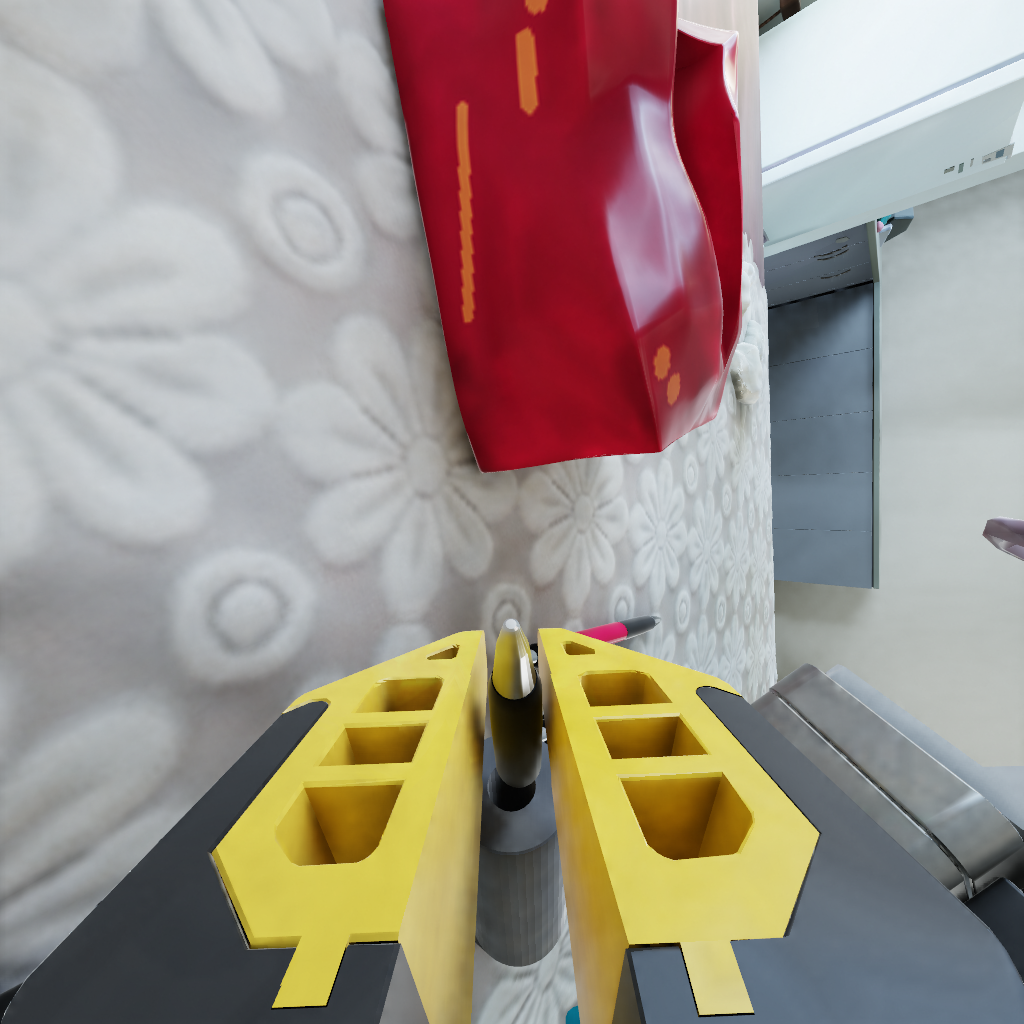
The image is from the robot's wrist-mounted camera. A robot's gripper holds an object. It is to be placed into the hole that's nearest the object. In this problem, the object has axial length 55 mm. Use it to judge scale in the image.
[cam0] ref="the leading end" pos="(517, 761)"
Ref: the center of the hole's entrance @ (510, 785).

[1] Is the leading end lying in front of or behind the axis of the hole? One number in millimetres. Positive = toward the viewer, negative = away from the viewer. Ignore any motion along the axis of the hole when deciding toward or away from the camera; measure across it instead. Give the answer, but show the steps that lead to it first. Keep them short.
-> Leading end at (517, 761), hole at (510, 785)
Gap along the axis ≈ 9.2 mm
Pushed straight in, it lands at (519, 786)
Its miss has a component of 1.2 px toward the viewer
Scale that way ≈ 4.24 px/mm
Offset = 1.2 / 4.24 = 0.3 mm
Answer: +0.3
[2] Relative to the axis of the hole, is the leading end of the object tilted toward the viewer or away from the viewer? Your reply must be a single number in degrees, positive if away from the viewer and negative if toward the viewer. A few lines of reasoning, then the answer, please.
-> If it were straight, the object would be seen about 34° from end-on
It's seen about 18° from end-on
Its back end leans 34 - 18 = 16° toward the viewer, so its leading end points away from the viewer
Answer: +16
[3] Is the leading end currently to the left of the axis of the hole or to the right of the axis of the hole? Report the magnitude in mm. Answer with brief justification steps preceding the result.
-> Leading end at (517, 761), hole at (510, 785)
Gap along the axis ≈ 9.2 mm
Pushed straight in, it lands at (519, 786)
Its miss has a component of 8.1 px to the right
Scale that way ≈ 4.23 px/mm
Offset = 8.1 / 4.23 = 1.9 mm
Answer: right, 1.9 mm
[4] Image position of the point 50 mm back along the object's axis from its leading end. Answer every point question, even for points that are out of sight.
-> (511, 644)
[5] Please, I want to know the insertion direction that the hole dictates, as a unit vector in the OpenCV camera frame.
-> [0.04, 0.89, 0.46]
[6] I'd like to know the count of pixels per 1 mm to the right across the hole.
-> 4.2
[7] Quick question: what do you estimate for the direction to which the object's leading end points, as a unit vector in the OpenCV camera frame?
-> [0.03, 0.73, 0.68]
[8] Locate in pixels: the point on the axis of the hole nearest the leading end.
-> (509, 760)
